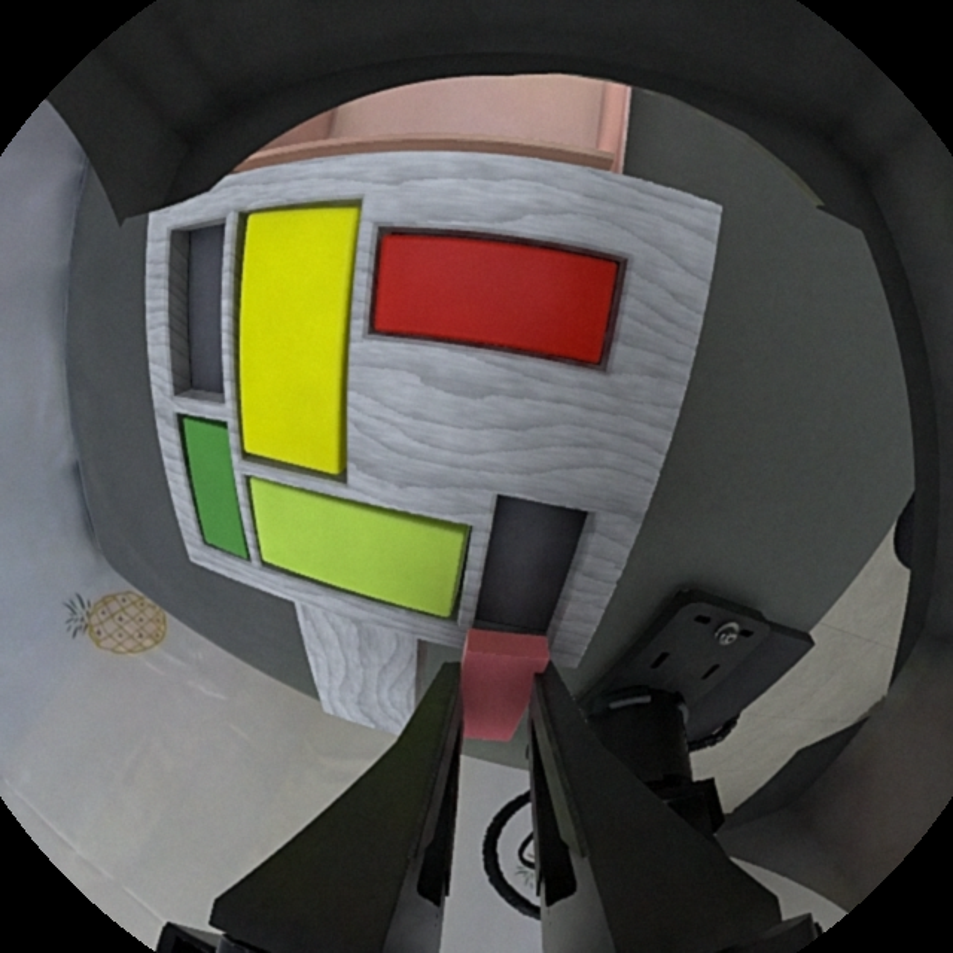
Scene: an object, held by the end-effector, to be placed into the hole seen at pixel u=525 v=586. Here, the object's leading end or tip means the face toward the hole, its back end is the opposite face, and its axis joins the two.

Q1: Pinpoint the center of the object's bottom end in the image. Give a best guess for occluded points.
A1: (492, 682)
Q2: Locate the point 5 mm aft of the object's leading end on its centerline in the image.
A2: (492, 697)
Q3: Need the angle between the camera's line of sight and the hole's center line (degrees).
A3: 41
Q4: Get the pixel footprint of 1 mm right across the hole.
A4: 4.2
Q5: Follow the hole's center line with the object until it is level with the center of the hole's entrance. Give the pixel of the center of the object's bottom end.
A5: (495, 661)
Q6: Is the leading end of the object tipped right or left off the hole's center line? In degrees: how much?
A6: 7 deg left
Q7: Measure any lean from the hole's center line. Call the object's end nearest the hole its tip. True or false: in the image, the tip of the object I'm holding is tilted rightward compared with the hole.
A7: False
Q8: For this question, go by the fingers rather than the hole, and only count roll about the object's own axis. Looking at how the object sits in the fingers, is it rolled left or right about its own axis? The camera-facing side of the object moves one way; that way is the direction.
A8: Right
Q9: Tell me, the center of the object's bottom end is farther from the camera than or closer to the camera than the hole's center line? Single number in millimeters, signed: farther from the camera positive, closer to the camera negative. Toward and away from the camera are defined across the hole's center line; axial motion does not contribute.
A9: 30
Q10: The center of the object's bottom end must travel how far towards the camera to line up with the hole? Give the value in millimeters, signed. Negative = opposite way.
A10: 30
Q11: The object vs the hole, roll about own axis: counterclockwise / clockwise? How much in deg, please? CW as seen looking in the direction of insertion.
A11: 1 deg clockwise
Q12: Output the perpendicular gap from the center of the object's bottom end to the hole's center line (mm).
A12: 30
